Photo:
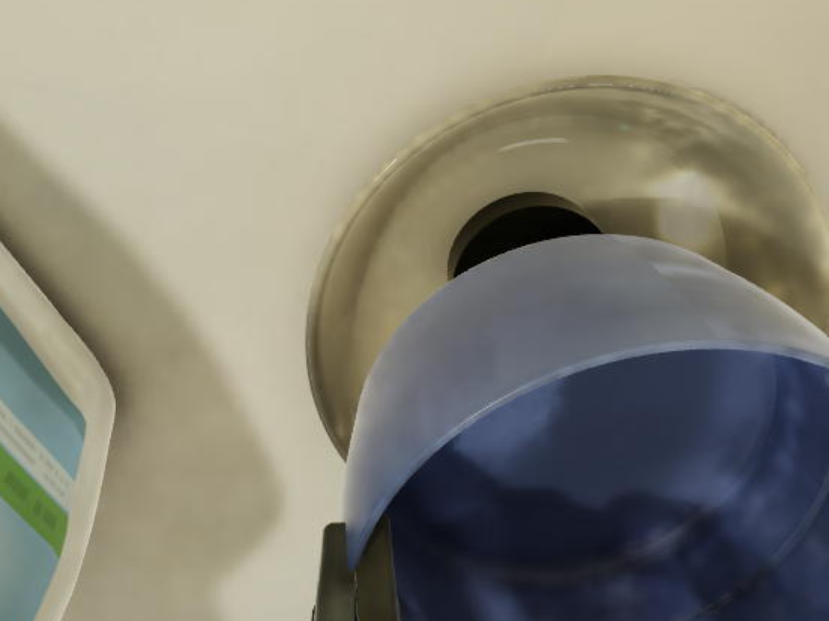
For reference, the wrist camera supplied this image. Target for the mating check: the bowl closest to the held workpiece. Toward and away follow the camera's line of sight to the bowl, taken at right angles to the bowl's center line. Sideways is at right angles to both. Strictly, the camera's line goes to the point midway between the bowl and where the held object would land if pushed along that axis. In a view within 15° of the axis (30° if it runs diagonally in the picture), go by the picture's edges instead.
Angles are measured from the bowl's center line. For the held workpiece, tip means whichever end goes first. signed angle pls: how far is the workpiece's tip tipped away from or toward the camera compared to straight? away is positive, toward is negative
-6°
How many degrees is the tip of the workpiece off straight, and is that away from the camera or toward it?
6°, toward the camera
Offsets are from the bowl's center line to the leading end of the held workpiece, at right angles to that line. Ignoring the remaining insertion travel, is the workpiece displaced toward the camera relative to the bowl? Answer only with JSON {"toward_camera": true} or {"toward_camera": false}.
{"toward_camera": true}
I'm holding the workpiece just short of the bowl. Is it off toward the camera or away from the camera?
It's off toward the camera.
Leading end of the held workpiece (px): (563,420)
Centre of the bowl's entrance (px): (571,344)
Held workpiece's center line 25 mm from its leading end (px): (596,494)
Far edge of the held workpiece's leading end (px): (629,549)
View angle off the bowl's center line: 31 deg
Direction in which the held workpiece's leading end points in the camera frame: [-0.07, -0.51, 0.85]
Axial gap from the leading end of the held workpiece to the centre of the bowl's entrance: 39 mm
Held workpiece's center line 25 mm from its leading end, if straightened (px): (592,485)
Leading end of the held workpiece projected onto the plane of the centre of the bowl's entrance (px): (529,343)
